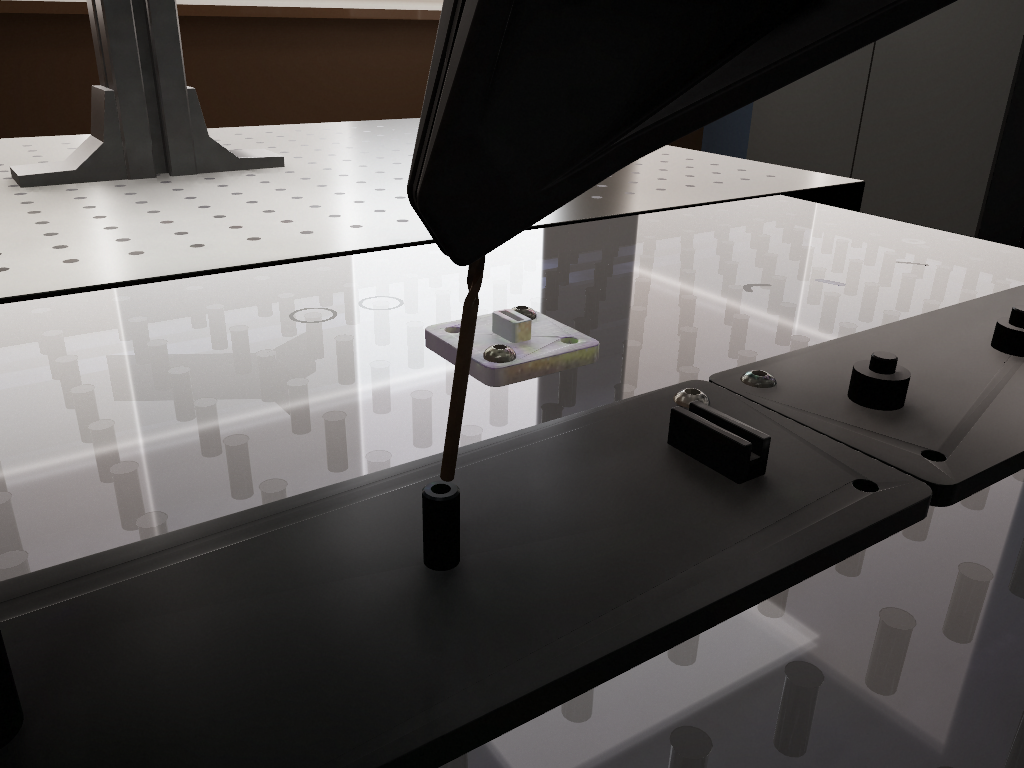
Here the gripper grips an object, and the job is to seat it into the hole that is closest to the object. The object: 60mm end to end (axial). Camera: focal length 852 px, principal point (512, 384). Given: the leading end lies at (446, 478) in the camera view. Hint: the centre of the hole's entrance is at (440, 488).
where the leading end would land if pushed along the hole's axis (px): (447, 504)
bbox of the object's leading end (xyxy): [439, 474, 453, 482]
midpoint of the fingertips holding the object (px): (433, 230)
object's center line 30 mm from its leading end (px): (471, 304)
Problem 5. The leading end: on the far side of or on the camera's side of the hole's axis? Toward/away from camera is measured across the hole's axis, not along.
camera's side
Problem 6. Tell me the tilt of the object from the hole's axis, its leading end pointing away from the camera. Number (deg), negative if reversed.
+0.8
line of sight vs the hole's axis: 59.3 degrees
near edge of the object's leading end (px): (446, 482)
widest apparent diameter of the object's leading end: 14 px
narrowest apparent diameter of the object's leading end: 7 px
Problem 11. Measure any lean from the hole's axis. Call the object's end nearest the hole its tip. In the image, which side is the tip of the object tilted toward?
Left
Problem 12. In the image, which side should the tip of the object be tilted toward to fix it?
Right
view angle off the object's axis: 59.4 degrees
